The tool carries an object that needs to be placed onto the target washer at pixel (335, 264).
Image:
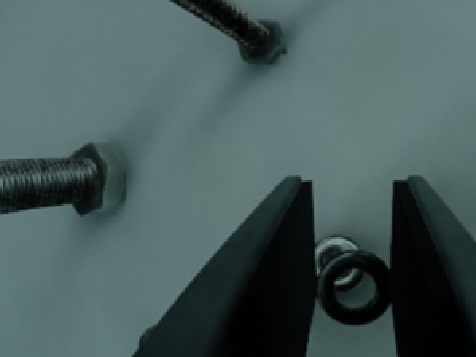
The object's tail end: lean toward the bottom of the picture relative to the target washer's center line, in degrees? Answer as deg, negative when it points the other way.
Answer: +0.2

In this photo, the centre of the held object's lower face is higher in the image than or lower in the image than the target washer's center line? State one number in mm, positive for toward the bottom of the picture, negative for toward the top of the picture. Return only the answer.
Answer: -1.0

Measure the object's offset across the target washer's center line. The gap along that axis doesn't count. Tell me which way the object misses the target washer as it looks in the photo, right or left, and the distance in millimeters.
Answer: Right, 12.8 millimeters

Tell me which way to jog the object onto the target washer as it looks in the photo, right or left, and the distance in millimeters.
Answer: Left, 12.8 millimeters

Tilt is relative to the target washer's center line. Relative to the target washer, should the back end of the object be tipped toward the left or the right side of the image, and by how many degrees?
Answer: Toward the left side, 10.1 degrees

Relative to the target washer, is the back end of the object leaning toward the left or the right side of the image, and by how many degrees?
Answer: Toward the right side, 10.1 degrees
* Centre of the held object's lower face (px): (354, 287)
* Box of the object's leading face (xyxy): [316, 249, 393, 323]
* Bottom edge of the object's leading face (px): (355, 323)
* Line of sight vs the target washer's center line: 18.2 degrees
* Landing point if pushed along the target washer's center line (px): (373, 262)
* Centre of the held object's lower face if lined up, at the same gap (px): (306, 288)
